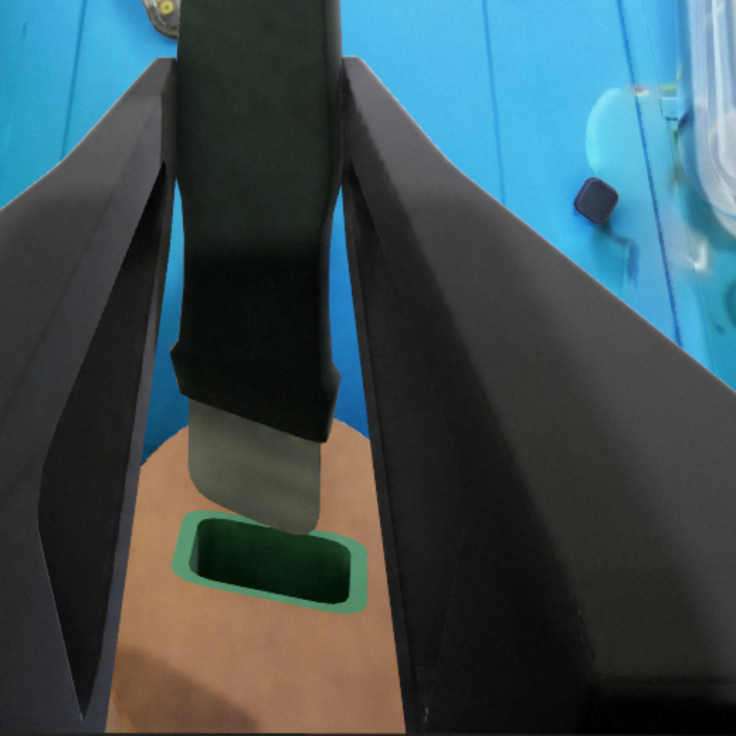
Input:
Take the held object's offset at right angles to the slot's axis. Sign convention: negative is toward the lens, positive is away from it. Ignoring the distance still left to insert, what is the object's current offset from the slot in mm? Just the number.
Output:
-10.6
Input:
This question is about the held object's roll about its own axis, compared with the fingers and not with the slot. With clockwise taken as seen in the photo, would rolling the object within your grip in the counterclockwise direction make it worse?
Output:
No
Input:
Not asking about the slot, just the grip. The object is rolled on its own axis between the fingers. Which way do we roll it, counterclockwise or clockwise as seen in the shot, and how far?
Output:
Counterclockwise, 22°
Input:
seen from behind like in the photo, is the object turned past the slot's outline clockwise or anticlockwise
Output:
clockwise
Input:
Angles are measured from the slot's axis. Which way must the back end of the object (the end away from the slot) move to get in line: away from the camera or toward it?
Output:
Toward it
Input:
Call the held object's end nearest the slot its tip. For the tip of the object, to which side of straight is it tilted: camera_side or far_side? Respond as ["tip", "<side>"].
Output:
["tip", "camera_side"]
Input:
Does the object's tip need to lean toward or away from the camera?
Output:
It needs to lean away from the camera.
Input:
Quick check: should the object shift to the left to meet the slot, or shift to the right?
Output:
It should shift to the right.
